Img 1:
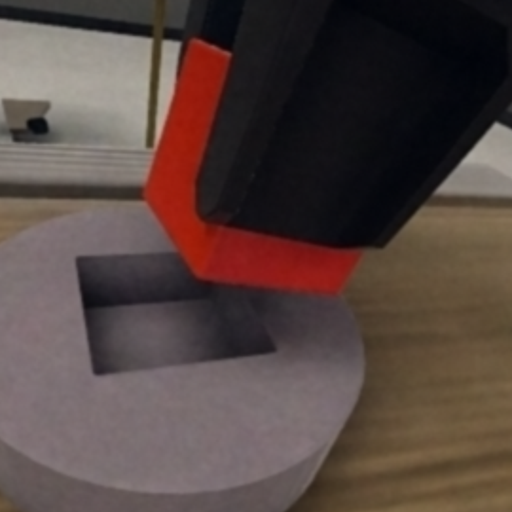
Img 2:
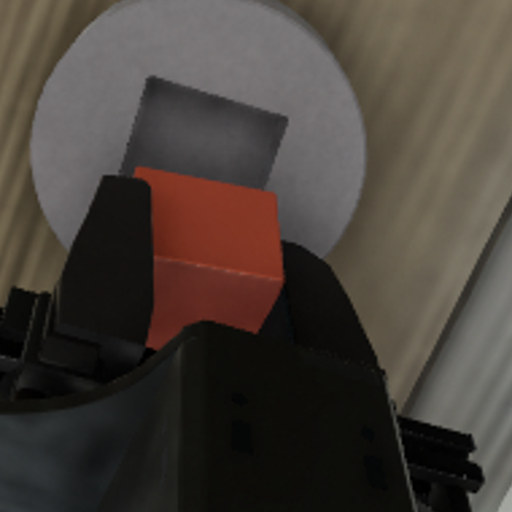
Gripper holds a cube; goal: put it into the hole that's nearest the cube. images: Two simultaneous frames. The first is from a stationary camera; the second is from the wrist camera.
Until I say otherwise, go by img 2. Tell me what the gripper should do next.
Swing the cube's back end 14.7 degrees towards the camera, pivoting on its leading end. Twist it 4.1 degrees clockwise, as seen from its back end. Shift the cube 12.4 mm towards the camera. Then guide it straight in.

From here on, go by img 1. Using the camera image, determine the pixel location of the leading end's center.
(235, 245)

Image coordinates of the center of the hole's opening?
(169, 300)

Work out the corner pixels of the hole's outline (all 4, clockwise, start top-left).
(74, 256), (220, 250), (278, 352), (93, 376)

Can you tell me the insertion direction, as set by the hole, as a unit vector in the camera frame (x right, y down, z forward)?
[-0.15, 0.76, 0.63]

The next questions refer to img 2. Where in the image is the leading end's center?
(192, 232)

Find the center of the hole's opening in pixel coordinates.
(198, 162)

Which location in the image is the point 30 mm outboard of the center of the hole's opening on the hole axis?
(194, 213)

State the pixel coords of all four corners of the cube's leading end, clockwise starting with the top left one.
(136, 163), (277, 191), (242, 295), (111, 271)

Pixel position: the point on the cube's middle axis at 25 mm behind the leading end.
(188, 314)

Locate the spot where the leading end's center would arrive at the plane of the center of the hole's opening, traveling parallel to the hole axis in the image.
(193, 215)

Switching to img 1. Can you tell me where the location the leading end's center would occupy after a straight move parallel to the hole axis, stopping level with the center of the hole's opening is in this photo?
(226, 287)

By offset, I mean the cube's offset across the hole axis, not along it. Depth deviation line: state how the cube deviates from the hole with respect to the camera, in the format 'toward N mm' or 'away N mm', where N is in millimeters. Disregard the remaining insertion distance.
away 7.1 mm

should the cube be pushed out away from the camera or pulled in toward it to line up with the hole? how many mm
pulled in toward the camera, 7.1 mm
